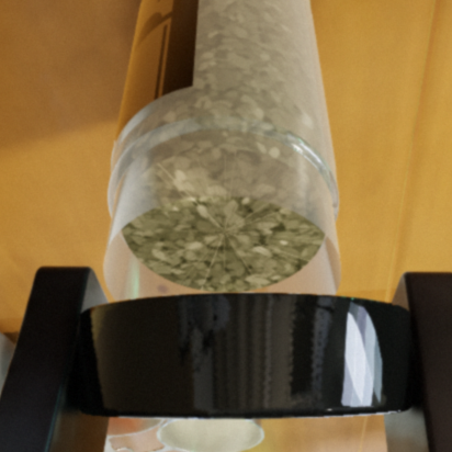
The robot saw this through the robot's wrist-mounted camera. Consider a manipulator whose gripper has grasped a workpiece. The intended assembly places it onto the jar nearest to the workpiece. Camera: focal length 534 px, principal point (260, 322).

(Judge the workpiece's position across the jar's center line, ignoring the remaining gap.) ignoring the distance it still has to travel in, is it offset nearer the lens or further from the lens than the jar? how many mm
nearer the lens, 8.2 mm

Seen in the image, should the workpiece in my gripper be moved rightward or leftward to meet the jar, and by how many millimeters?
Leftward, 3.5 mm

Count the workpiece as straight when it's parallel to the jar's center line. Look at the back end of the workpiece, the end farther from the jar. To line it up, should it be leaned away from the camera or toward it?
Toward it

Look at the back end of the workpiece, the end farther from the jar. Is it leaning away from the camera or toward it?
Away

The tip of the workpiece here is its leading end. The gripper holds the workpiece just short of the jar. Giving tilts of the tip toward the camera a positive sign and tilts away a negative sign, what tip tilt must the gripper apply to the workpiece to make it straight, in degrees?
-27°
